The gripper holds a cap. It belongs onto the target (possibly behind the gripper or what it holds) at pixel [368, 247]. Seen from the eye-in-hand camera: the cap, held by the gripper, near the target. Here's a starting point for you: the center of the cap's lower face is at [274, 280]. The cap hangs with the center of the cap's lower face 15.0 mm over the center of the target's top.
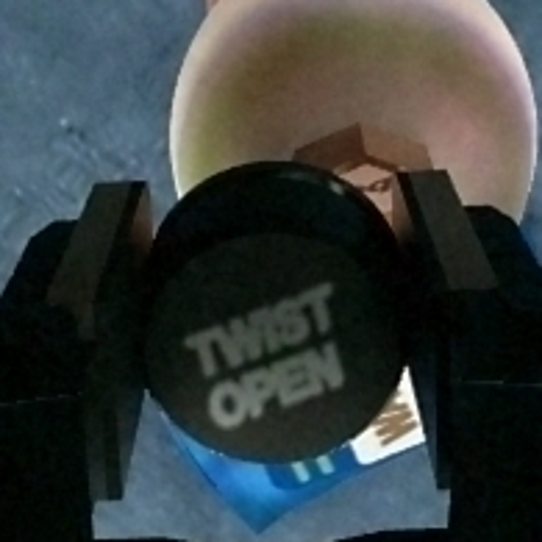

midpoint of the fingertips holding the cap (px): [273, 265]
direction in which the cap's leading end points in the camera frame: [0.01, -0.22, 0.97]
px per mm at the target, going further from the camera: 6.6
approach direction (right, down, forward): [0.02, -0.20, 0.98]
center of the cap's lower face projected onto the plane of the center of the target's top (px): [274, 232]
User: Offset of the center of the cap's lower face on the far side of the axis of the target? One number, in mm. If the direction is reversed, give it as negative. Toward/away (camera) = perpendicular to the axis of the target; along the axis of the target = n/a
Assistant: -3.4
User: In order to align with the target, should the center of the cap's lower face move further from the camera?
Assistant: yes
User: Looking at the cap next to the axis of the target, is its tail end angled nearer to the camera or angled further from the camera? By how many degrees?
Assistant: 1° further
